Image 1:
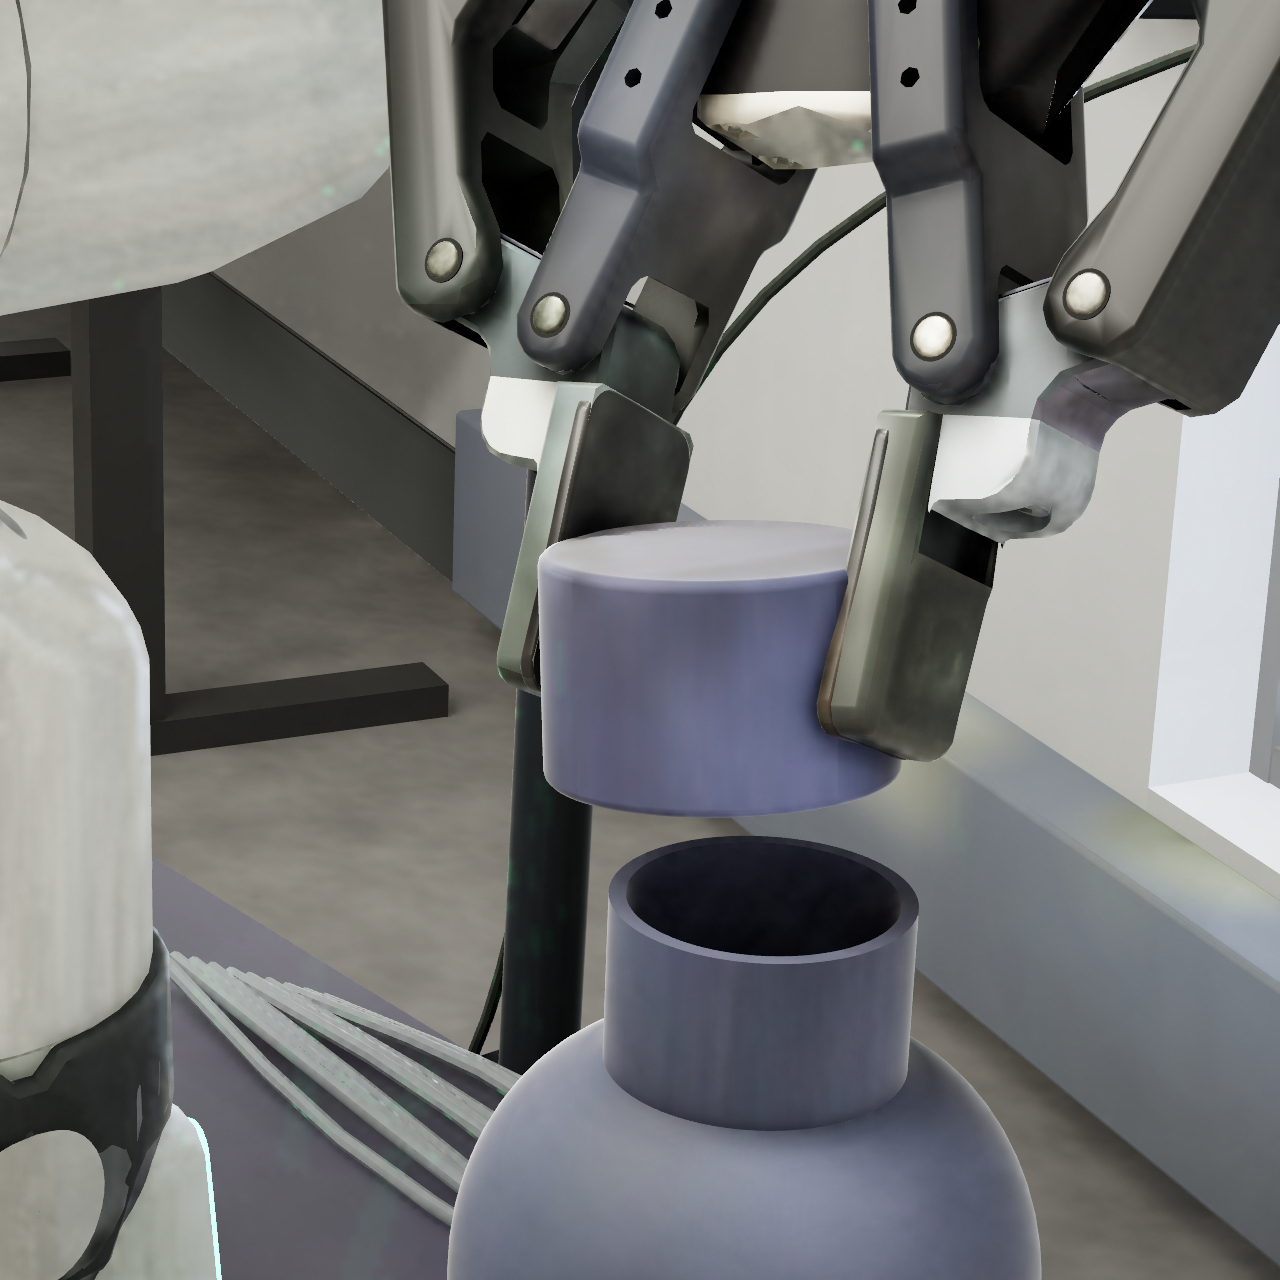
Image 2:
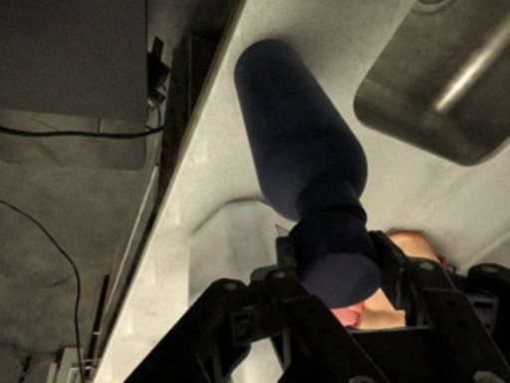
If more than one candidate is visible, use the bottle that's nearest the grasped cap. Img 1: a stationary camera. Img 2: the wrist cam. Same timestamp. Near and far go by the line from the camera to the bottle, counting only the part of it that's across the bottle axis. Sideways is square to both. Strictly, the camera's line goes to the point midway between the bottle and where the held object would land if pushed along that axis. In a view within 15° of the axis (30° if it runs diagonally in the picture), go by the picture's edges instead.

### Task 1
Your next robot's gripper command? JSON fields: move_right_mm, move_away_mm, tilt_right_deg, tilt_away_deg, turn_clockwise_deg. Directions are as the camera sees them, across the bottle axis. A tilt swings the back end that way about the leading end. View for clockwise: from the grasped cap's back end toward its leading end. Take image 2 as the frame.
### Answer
{"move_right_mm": 7.4, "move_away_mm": 7.1, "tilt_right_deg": 5, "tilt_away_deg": 7, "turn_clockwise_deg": 0}

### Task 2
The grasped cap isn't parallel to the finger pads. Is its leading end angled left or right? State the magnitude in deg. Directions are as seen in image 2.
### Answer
0 degrees
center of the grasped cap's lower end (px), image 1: (722, 775)
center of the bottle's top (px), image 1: (763, 897)
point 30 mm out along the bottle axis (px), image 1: (776, 657)
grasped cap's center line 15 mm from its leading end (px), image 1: (720, 651)
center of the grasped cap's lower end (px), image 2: (326, 240)
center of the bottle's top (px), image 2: (335, 226)
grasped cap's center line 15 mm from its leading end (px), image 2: (331, 263)
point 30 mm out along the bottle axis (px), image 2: (355, 271)
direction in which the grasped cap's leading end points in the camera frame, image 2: [-0.01, -0.61, 0.79]
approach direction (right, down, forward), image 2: [-0.15, -0.66, 0.73]
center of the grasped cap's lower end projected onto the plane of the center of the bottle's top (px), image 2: (319, 224)
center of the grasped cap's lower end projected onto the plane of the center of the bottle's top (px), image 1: (718, 865)
